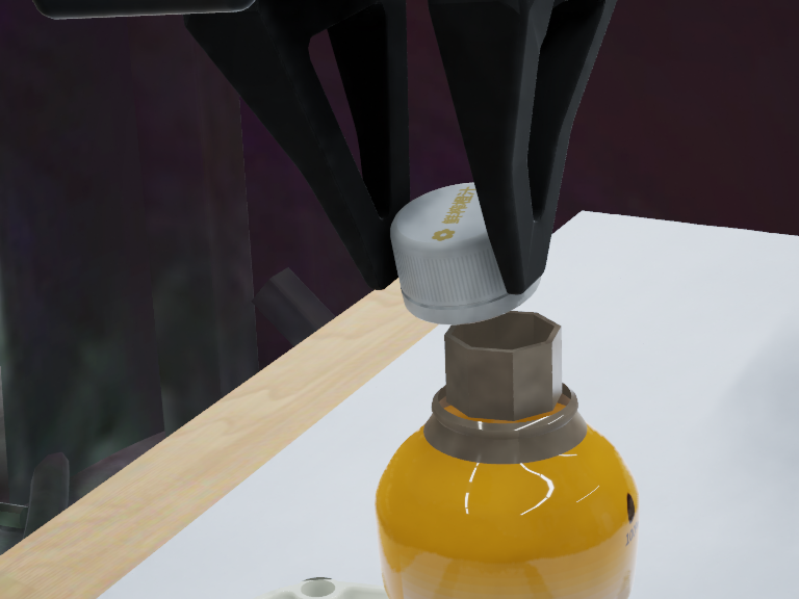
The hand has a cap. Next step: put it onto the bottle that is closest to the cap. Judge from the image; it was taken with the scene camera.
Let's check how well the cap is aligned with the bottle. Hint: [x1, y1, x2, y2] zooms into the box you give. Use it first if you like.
[280, 100, 620, 440]
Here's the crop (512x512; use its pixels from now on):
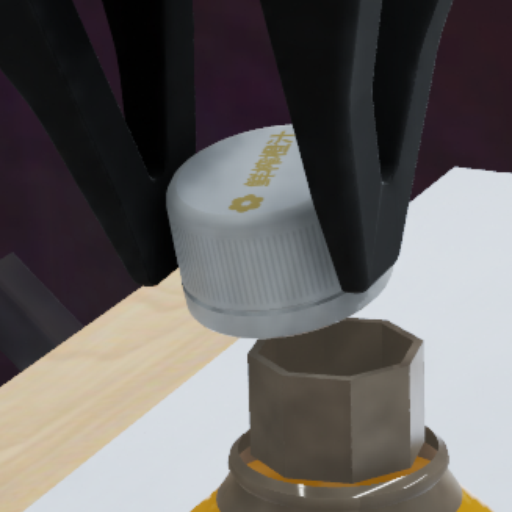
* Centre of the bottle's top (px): (335, 347)
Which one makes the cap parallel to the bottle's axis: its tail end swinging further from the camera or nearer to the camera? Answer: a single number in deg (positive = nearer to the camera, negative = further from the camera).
-9.1
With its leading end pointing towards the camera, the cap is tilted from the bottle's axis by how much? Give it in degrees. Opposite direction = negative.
-9.1
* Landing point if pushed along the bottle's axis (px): (291, 325)
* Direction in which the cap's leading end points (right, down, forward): [0.21, 0.85, 0.48]
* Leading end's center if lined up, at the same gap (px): (334, 304)
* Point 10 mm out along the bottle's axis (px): (334, 282)
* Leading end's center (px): (290, 283)
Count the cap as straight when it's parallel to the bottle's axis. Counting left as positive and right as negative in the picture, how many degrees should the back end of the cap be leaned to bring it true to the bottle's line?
-9.6°
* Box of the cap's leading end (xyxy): [186, 230, 394, 340]
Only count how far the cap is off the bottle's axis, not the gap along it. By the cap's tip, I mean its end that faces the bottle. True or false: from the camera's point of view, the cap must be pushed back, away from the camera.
False
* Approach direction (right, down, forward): [0.04, 0.93, 0.35]
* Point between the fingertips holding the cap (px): (265, 276)
